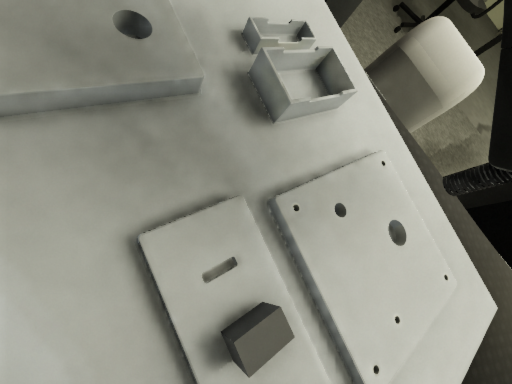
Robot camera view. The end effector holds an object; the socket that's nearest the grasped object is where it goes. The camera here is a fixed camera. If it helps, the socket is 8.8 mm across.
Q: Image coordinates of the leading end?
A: (448, 186)
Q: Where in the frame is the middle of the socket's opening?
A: (340, 210)
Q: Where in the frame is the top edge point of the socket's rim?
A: (338, 202)
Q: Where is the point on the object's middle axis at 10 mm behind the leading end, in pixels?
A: (480, 177)
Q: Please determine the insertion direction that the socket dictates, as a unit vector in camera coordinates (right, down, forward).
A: [-0.41, 0.29, 0.86]
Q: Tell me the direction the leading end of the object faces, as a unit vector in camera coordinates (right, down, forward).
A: [-0.41, 0.30, 0.86]
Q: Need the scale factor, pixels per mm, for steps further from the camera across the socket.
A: 1.2
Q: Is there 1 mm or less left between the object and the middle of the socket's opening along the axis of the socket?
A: no
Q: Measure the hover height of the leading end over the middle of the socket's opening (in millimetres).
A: 54.9 mm
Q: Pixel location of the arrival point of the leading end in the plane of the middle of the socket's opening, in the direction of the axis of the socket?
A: (345, 215)
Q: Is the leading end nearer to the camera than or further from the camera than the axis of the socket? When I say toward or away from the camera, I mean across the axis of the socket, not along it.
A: further
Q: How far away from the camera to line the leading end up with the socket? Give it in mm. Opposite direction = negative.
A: -2.2
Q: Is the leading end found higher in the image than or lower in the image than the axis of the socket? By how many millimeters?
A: lower, 3.7 mm
